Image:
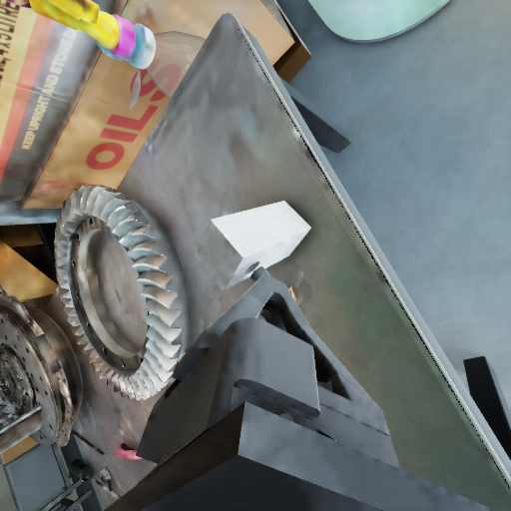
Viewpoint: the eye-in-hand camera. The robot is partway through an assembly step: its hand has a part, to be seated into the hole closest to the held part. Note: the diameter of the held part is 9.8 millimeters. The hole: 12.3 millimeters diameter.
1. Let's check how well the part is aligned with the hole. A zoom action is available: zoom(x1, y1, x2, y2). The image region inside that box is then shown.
zoom(180, 200, 280, 300)
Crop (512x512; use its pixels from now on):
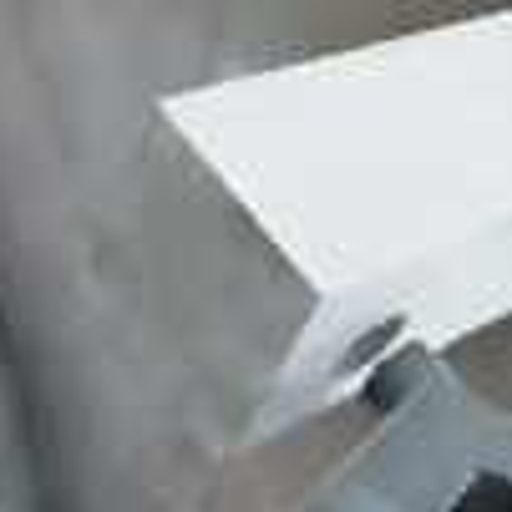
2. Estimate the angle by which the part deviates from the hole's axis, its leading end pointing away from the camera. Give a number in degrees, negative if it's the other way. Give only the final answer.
1
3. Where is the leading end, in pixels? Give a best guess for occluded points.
(389,366)
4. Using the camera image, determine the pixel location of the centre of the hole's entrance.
(369,346)
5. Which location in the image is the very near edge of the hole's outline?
(360,336)
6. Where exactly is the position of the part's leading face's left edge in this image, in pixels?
(357,395)
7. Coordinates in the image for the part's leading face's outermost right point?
(421,337)
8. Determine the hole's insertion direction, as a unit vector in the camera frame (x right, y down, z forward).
[-0.63, -0.72, 0.29]
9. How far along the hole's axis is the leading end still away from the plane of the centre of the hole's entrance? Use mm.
6.0 mm
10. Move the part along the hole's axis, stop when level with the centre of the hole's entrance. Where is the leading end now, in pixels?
(357,328)
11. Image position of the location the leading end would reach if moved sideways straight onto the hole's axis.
(400,382)
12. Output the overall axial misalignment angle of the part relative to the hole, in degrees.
1
